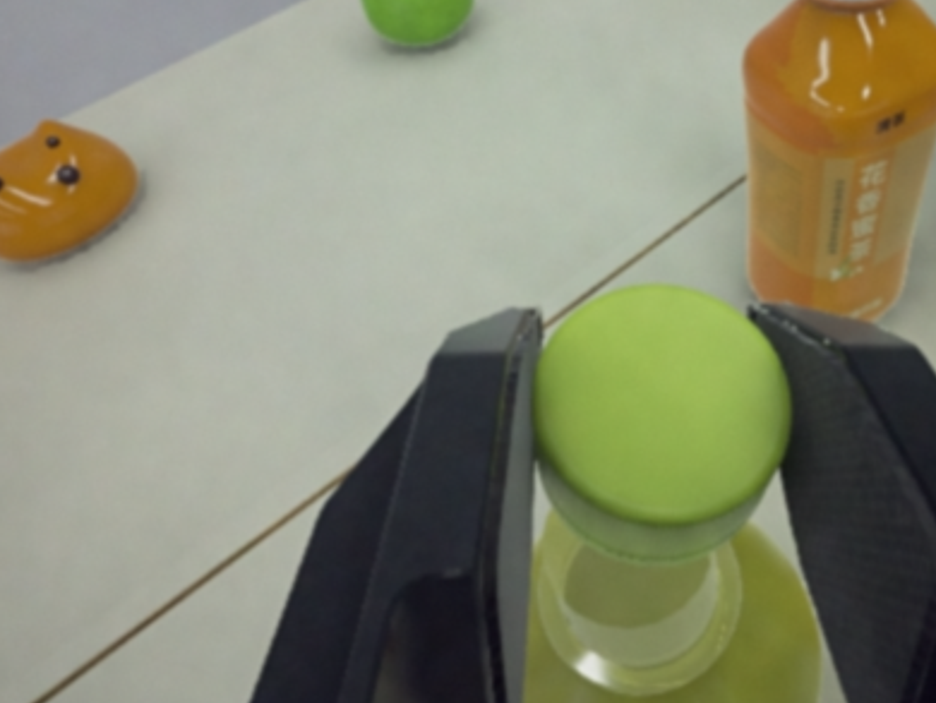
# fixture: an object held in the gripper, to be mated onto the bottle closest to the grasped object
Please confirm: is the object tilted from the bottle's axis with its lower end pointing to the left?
yes
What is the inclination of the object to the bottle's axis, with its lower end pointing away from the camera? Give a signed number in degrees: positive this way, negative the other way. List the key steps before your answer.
Lower end at [650, 448]
10 mm back along its center line: [655, 418]
If it were straight, that would be at [642, 405]
The difference has a component of 14.0 px nearer to the camera
At about 7.28 px/mm, that's 14.0 / 7.28 = 1.9 mm
Its tail end leans asin(1.9 / 10) = 11° that way, so its lower end points further from the camera
Final answer: +11
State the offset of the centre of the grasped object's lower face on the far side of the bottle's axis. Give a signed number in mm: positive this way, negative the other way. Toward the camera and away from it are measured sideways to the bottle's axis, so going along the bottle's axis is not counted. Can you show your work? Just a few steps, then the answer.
Lower end at [650, 448], bottle at [626, 537]
Gap along the axis ≈ 15.7 mm
Pushed straight on, it lands at [660, 503]
Its miss has a component of 26.3 px further from the camera
Scale that way ≈ 6.76 px/mm
Offset = 26.3 / 6.76 = 3.9 mm
Final answer: +3.9
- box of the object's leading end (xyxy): [536, 346, 765, 567]
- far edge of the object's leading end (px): [628, 347]
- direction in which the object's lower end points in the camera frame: [0.02, 0.55, 0.84]
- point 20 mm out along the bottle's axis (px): [607, 468]
